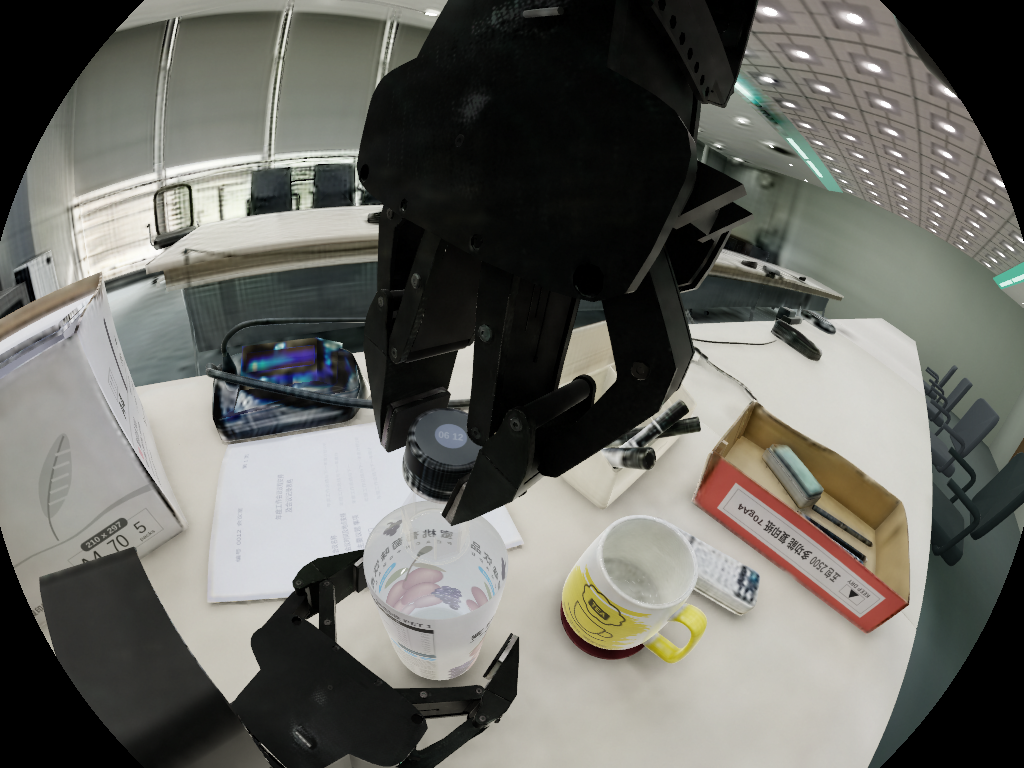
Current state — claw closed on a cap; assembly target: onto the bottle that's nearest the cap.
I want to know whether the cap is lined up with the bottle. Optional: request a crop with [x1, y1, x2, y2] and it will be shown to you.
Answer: [380, 400, 540, 560]
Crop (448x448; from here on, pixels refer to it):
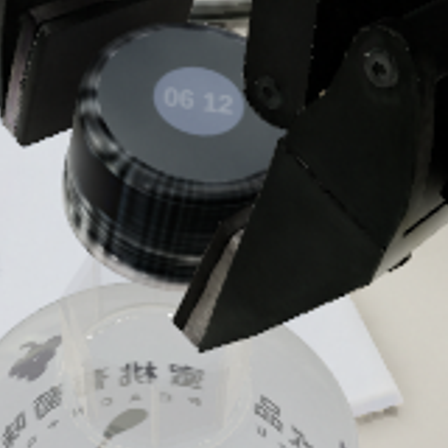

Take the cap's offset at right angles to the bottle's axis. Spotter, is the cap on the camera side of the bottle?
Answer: No

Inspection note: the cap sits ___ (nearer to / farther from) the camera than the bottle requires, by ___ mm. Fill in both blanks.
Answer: Farther from, 14.2 mm

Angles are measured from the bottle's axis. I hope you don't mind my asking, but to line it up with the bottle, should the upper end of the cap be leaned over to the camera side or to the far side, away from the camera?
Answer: Far side

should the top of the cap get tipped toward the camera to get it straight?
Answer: no

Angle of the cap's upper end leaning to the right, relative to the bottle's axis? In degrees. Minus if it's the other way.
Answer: 6

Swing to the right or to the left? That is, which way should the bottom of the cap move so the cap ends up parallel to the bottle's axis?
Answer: right

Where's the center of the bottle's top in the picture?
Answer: (156, 306)

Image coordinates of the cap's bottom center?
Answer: (176, 197)

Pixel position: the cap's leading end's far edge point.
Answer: (179, 112)

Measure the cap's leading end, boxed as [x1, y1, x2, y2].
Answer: [61, 111, 288, 294]

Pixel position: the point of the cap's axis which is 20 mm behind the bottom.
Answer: (198, 102)

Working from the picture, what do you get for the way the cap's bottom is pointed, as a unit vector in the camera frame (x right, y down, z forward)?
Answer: [-0.27, 0.76, 0.59]

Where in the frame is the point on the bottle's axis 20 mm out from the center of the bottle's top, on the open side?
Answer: (158, 207)

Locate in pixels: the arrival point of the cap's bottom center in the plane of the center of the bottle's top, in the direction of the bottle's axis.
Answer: (174, 227)

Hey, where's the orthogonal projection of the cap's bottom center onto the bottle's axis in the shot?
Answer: (157, 277)

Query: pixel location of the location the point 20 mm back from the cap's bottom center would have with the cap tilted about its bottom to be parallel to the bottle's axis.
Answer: (180, 90)
